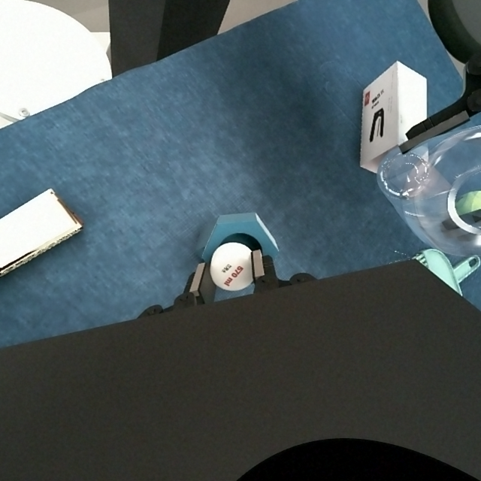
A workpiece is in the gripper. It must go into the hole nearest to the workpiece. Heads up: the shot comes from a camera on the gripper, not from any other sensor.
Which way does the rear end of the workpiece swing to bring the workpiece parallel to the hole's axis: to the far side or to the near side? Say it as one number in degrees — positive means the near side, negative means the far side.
+8
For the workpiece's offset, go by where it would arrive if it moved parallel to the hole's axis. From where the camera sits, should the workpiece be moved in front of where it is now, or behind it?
in front
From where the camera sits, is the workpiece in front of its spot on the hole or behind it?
behind
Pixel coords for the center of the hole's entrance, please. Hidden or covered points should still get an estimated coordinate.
(240,254)
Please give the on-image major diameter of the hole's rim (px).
46
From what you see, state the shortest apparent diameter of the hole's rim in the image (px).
42
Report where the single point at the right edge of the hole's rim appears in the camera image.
(262,255)
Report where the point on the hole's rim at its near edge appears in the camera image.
(241,232)
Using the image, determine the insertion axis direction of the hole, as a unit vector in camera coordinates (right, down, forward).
[0.00, -0.31, 0.95]
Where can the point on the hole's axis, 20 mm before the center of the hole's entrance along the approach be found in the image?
(239,265)
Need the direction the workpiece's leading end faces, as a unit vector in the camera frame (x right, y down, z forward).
[0.01, -0.45, 0.89]
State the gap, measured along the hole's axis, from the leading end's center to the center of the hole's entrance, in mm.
3
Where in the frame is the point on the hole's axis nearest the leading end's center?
(240,256)
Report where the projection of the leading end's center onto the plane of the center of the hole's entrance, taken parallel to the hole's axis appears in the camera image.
(233,259)
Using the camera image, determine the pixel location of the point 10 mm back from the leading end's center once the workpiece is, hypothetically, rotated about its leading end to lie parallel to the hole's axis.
(233,266)
